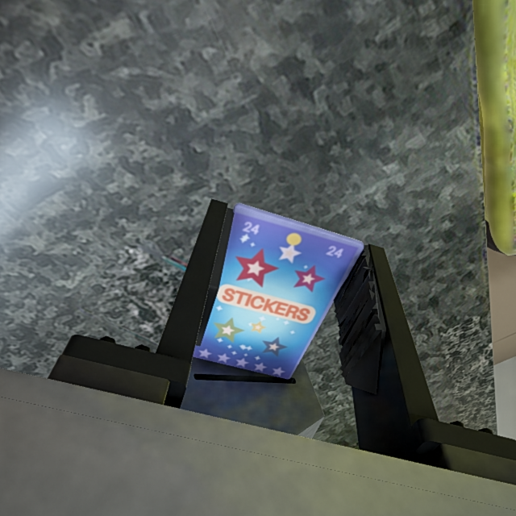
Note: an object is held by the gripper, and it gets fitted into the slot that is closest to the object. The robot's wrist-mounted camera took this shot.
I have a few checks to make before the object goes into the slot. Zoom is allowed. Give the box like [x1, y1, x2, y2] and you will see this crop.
[130, 170, 380, 420]
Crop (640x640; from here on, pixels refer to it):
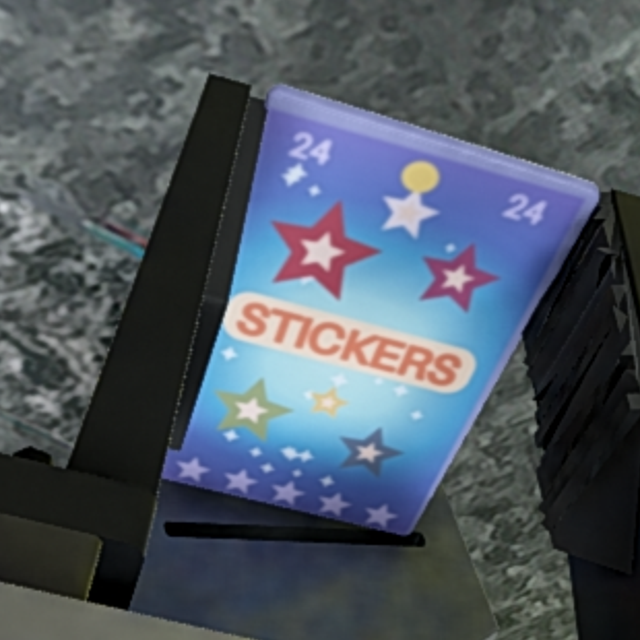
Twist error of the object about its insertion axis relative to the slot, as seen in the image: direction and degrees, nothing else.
clockwise 15°
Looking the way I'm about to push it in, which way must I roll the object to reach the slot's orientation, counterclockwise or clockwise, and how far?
Counterclockwise, 15°.
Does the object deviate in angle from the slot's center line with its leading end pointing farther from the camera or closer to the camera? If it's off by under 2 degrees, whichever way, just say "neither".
farther
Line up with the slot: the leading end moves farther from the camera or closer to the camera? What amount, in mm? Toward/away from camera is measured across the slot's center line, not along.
closer, 3.9 mm
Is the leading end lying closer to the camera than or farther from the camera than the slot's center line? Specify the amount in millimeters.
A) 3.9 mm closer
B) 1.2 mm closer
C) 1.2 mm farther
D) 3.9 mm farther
D
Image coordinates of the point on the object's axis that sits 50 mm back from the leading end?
[364, 312]
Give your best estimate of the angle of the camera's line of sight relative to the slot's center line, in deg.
46 degrees
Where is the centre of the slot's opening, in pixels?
[299, 534]
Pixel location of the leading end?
[284, 504]
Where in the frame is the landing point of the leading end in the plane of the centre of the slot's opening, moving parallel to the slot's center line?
[281, 510]
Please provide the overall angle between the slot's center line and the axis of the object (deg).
5 degrees
